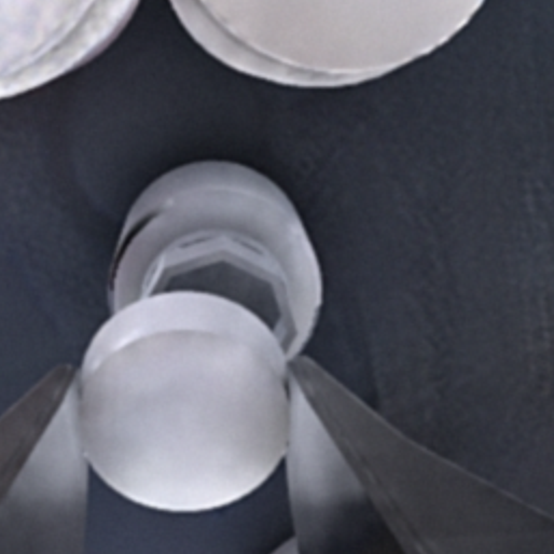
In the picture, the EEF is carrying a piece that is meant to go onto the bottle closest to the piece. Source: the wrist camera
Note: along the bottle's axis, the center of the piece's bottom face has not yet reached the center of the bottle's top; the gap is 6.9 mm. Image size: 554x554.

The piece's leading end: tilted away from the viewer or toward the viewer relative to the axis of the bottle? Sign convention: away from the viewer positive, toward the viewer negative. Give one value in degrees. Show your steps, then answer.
Leading end at (184, 380)
10 mm back along its center line: (185, 422)
If it were straight, that would be at (184, 412)
The difference has a component of 10.4 px away from the viewer
At about 7.45 px/mm, that's 10.4 / 7.45 = 1.4 mm
Its rear end leans asin(1.4 / 10) = 8° that way, so its leading end points toward the viewer
=> -8
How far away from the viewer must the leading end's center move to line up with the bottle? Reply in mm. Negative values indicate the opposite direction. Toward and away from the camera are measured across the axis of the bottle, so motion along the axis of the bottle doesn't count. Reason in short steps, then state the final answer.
Leading end at (184, 380), bottle at (217, 327)
Gap along the axis ≈ 6.9 mm
Pushed straight on, it lands at (184, 361)
Its miss has a component of 32.4 px away from the viewer
Scale that way ≈ 6.87 px/mm
Offset = 32.4 / 6.87 = 4.7 mm
=> -4.7
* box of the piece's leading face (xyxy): [82, 287, 286, 465]
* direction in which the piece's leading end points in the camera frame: [-0.03, -0.51, 0.86]
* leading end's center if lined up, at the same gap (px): (218, 345)
